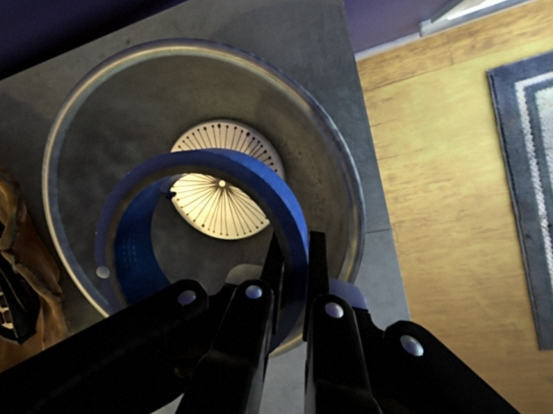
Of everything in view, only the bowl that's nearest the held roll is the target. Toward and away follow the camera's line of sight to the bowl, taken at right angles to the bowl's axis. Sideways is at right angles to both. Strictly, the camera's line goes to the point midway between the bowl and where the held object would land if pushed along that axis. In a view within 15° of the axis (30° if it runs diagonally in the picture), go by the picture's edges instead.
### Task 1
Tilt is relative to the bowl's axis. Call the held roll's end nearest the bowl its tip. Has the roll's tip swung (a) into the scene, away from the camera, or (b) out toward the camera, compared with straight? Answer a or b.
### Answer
a
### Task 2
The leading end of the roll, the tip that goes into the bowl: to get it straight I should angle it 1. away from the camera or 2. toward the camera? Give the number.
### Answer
2
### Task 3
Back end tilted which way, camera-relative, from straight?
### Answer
Toward the camera.
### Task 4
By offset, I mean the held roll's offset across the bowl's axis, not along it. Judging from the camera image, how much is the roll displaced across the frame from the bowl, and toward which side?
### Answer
18.9 mm toward the right
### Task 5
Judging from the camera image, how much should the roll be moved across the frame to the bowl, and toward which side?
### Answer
18.9 mm toward the left
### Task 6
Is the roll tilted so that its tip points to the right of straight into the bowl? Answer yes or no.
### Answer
yes
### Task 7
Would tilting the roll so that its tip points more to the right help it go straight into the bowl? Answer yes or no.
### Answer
no
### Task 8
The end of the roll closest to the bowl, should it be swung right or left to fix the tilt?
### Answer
It should be swung left.
